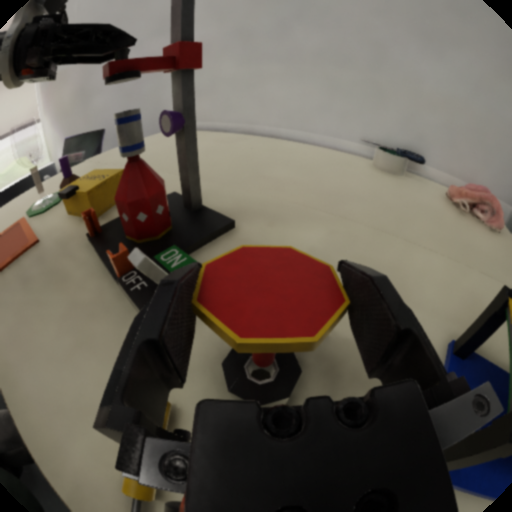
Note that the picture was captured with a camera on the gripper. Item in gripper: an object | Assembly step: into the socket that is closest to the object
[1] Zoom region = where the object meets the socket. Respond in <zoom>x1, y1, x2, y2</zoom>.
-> <zoom>210, 310, 310, 410</zoom>
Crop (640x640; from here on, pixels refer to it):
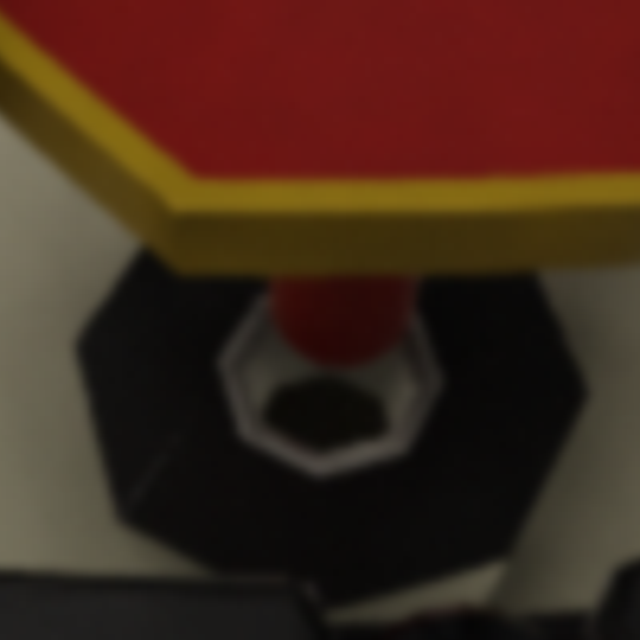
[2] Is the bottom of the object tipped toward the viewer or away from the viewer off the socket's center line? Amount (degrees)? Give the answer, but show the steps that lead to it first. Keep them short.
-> If it were straight, the object would be seen about 25° from end-on
It's seen about 33° from end-on
Its top leans 33 - 25 = 8° away from the viewer, so its bottom points toward the viewer
=> Toward, 8°
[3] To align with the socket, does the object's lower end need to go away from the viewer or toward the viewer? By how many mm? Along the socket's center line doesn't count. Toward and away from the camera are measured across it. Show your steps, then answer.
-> Bottom at (339,320), socket at (331,372)
Gap along the axis ≈ 1.5 mm
Pushed straight in, it lands at (338,327)
Its miss has a component of 45.1 px away from the viewer
Scale that way ≈ 9.7 px/mm
Offset = 45.1 / 9.7 = 4.6 mm
=> Toward, 4.6 mm
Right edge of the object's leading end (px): (404,327)
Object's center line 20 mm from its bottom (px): (354,191)
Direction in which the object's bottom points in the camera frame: [-0.04, 0.85, 0.53]
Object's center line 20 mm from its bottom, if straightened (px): (352,219)
